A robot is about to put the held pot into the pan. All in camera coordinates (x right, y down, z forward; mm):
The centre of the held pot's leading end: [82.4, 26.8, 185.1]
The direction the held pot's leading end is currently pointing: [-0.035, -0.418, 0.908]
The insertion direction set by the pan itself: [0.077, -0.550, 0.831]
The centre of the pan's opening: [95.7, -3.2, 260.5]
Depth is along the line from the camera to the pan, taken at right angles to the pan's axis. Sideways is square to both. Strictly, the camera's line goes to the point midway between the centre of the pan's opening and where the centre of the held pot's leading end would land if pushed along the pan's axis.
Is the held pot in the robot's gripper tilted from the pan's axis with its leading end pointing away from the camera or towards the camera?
away
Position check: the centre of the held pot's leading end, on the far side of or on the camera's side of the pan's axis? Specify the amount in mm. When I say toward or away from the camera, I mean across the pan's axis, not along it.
camera's side, 18.0 mm
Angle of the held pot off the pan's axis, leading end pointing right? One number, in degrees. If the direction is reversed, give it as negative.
-10
